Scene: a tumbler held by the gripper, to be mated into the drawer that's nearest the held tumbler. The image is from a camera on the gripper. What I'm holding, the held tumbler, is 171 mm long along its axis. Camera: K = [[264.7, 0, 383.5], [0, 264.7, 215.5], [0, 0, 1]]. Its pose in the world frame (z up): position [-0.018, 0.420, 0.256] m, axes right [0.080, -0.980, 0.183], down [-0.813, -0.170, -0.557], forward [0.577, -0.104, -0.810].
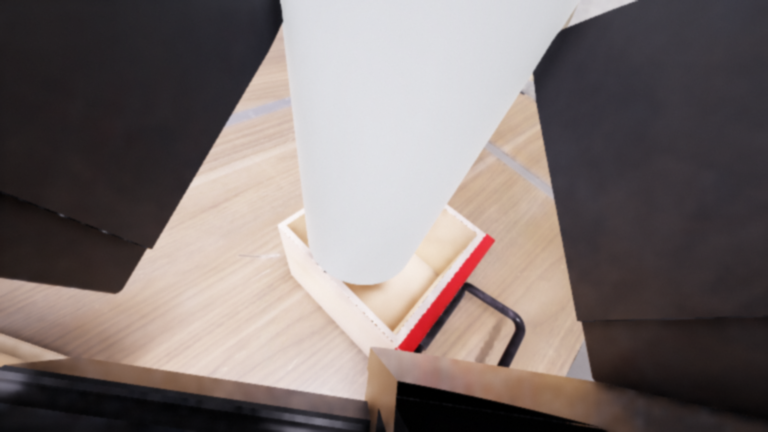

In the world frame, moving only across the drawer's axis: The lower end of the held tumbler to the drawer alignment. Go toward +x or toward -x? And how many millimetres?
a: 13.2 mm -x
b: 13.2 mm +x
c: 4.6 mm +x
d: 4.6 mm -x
b
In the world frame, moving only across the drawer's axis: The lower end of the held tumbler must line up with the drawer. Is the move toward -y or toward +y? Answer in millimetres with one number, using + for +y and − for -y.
-18.8
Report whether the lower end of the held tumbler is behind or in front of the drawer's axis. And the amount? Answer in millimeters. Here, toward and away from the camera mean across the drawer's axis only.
In front, 16.0 mm
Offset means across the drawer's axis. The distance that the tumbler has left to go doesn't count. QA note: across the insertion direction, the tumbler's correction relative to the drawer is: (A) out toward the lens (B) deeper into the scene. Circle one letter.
B
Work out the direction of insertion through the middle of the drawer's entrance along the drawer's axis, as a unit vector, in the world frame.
[0.00, 0.00, -1.00]
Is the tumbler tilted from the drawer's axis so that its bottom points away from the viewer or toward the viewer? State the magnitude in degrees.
Toward, 6°
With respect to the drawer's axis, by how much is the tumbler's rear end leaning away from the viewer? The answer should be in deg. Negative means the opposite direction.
+6
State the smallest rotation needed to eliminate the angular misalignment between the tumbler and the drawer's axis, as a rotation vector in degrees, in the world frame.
[-1, -6, 0]
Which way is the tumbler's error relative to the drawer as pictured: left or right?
Left
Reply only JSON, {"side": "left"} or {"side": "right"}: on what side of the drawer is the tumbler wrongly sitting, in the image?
{"side": "left"}
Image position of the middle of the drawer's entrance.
(388, 230)
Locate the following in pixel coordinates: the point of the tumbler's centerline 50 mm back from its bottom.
(374, 186)
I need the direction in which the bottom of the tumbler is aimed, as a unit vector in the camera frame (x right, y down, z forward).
[-0.20, 0.63, 0.75]
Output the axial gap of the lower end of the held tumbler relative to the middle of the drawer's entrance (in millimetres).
5.3 mm
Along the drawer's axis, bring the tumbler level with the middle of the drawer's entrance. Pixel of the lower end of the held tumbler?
(361, 241)
